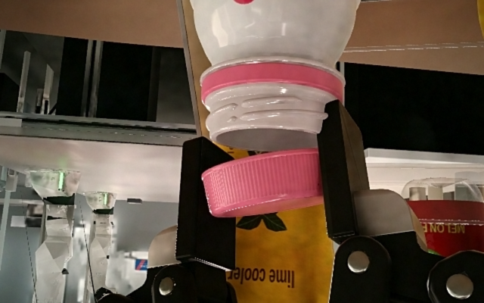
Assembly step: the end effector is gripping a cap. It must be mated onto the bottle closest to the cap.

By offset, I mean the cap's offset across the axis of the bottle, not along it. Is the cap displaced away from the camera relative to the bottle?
Yes

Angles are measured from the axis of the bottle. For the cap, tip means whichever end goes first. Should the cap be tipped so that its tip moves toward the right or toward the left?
Its tip should move toward the right.
